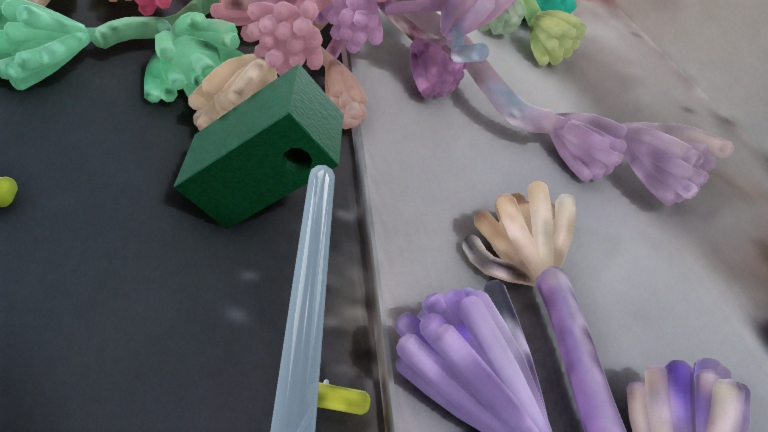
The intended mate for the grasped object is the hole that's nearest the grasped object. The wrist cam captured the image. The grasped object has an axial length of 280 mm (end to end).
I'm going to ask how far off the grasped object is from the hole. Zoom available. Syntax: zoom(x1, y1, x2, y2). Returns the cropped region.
zoom(250, 120, 380, 250)
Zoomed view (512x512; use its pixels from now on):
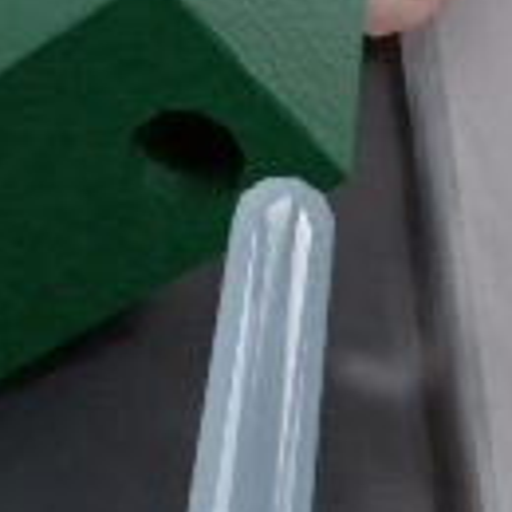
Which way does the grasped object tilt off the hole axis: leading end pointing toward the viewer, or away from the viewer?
away
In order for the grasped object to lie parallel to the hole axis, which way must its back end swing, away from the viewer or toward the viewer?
away
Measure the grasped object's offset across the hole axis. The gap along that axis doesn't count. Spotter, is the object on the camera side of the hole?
No
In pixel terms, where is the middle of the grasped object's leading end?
(285, 204)
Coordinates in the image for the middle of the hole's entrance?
(186, 158)
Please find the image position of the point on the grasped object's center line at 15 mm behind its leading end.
(272, 321)
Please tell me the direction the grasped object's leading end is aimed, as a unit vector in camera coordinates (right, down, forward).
[-0.03, -0.56, 0.83]
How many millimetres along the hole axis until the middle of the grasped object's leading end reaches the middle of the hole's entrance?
1.6 mm
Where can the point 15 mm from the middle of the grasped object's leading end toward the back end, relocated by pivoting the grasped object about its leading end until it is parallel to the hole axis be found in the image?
(267, 350)
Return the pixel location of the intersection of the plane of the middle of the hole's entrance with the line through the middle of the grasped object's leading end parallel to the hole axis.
(287, 189)
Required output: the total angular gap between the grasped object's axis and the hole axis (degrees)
9.1
